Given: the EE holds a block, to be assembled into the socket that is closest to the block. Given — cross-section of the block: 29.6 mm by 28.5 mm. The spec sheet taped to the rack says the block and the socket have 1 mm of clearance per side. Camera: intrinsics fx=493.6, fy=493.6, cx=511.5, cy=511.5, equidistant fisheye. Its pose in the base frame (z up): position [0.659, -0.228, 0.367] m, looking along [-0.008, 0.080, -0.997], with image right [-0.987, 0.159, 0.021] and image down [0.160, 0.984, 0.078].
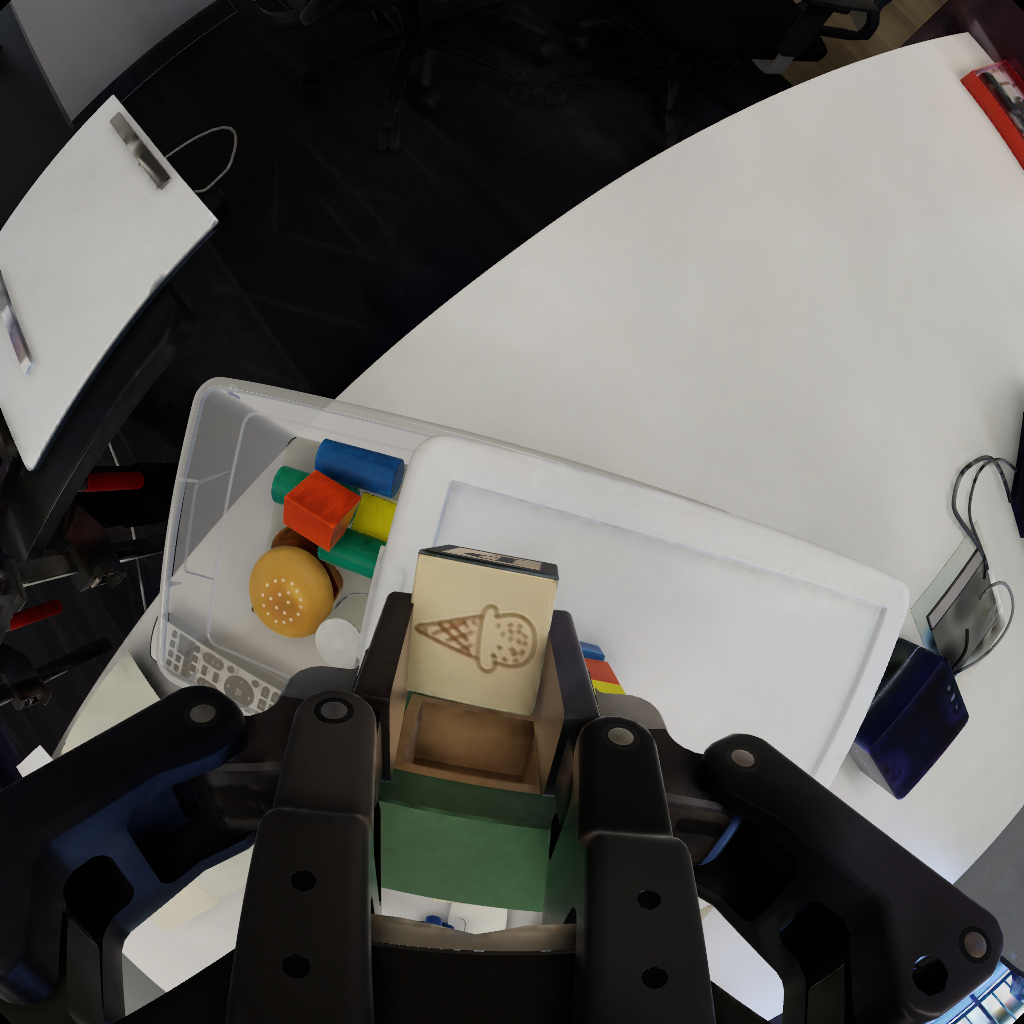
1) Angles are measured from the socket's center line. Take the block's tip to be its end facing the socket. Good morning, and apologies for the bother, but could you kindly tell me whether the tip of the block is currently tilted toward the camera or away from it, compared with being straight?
Toward
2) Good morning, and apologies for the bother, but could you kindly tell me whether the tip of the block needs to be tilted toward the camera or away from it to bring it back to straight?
Away
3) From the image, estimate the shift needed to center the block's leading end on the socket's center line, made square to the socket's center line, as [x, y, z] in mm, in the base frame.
[-3.0, 1.1, 3.9]
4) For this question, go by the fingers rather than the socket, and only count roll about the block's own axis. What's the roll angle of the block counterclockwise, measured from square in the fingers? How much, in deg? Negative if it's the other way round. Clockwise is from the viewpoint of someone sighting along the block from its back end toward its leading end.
-10
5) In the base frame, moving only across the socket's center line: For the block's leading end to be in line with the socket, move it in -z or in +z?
+z
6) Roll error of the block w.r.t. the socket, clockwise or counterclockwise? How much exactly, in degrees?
7° clockwise
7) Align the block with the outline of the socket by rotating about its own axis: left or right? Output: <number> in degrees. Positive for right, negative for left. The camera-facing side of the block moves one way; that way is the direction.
7
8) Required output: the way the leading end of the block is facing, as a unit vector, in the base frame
[0.33, 0.94, 0.08]
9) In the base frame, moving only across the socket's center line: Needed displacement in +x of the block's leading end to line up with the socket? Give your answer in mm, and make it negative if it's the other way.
-3.0
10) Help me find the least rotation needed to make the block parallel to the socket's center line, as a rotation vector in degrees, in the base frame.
[-4, 2, -1]
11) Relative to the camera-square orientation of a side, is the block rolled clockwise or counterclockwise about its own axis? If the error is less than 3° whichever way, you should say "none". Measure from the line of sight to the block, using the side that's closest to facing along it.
clockwise
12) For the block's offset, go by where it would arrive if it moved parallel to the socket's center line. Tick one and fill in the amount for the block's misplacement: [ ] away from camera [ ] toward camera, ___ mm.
Away from camera, 3.8 mm
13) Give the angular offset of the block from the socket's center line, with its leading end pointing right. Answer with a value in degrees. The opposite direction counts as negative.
1
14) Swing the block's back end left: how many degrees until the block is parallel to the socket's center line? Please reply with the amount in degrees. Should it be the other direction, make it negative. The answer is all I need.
-1
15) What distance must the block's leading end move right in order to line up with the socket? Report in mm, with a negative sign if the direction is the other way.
3.3
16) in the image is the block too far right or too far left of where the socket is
too far left
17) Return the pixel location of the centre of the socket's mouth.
(477, 740)
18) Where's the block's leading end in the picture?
(474, 684)
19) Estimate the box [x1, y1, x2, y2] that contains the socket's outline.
[400, 701, 546, 786]
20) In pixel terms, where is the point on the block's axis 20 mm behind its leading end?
(488, 604)
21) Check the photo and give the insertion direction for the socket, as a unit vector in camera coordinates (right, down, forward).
[-0.19, 0.98, 0.07]
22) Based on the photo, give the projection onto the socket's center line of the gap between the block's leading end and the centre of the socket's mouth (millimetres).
13.2
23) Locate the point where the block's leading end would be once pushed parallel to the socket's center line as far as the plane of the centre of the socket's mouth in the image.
(465, 730)
